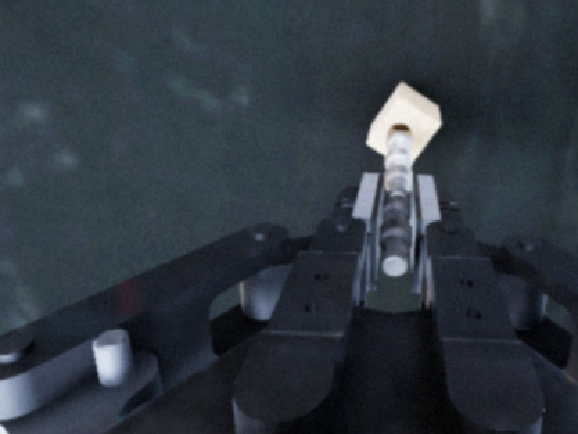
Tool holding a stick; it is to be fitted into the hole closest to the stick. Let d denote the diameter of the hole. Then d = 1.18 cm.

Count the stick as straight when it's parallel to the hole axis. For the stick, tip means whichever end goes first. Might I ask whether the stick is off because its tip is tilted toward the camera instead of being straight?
Yes
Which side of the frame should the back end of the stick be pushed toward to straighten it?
Left
